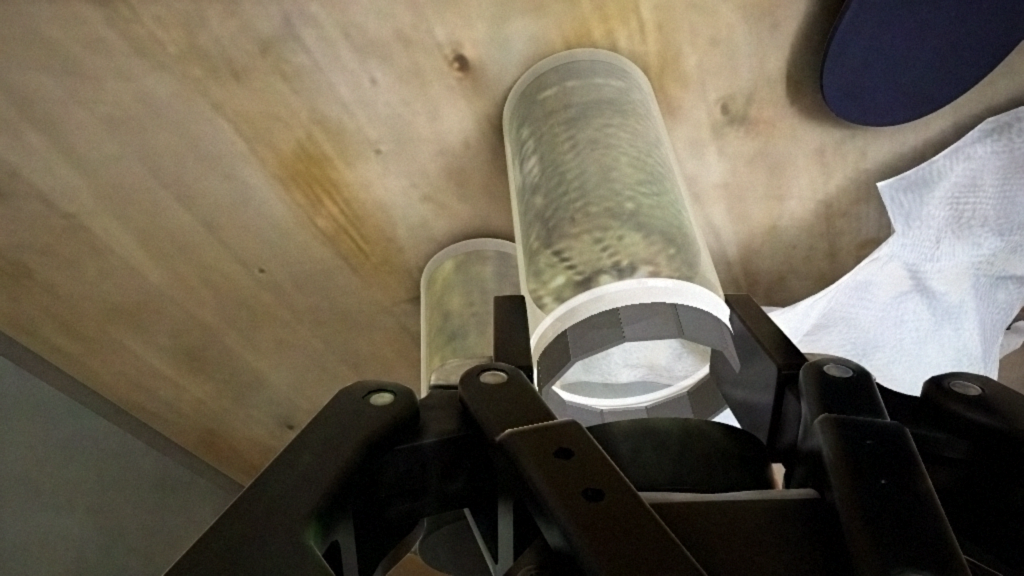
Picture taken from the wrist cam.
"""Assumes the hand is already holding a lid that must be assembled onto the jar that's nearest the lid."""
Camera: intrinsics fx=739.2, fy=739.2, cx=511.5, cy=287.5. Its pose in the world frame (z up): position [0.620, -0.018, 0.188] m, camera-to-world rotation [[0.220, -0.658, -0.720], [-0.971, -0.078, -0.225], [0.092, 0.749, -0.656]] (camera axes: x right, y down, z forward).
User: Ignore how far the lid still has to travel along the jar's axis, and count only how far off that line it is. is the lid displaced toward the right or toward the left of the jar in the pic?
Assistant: toward the left

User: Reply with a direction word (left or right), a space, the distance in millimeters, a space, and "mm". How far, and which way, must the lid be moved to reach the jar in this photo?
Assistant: right 3.8 mm

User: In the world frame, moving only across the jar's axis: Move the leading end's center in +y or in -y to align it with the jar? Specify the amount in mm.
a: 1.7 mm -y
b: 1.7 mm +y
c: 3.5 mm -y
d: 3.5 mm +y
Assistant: c

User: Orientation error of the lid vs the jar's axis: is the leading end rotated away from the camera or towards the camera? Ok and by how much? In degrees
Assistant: 5° towards

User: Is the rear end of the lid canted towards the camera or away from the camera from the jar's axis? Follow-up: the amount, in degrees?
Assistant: 5° away

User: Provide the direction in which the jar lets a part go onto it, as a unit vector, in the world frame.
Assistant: [0.00, 0.00, -1.00]

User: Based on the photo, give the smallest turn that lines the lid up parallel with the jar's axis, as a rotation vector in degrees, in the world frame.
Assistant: [2, 7, 0]

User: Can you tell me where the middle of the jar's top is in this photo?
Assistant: [641, 397]

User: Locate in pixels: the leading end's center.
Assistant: [639, 470]

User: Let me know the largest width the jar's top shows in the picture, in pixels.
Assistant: 206

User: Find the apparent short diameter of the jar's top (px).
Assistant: 108

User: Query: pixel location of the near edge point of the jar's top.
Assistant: [628, 339]

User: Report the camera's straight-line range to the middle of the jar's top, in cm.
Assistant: 16.4 cm

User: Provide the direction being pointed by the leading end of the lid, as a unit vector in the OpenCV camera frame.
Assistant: [-0.03, -0.82, 0.57]

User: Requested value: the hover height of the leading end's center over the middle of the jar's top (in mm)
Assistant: 16.5

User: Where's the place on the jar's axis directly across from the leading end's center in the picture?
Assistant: [658, 467]

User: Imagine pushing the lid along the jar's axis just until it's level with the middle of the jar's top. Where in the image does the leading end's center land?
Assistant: [623, 400]

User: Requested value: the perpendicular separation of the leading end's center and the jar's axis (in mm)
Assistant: 3.8
